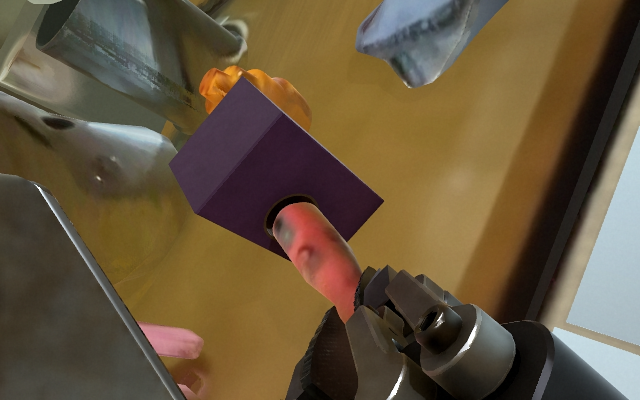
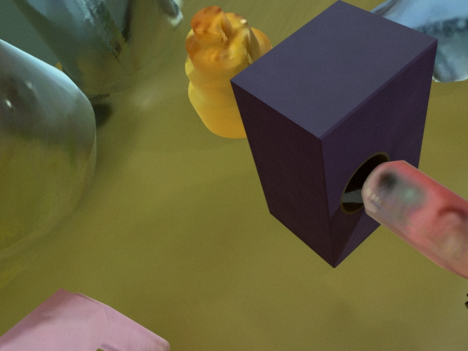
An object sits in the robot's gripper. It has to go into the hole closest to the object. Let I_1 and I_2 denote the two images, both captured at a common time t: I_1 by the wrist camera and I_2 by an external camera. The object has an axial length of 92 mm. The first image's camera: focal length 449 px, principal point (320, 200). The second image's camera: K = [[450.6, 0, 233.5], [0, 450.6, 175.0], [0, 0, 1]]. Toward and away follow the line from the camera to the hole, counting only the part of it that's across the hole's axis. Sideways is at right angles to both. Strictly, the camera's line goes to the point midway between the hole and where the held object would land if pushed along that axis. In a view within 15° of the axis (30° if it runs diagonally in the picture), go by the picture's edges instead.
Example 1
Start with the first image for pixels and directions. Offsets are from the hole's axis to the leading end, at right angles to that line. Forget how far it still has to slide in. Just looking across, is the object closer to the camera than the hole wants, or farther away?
closer
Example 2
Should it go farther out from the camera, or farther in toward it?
Farther out from the camera, 4 mm.
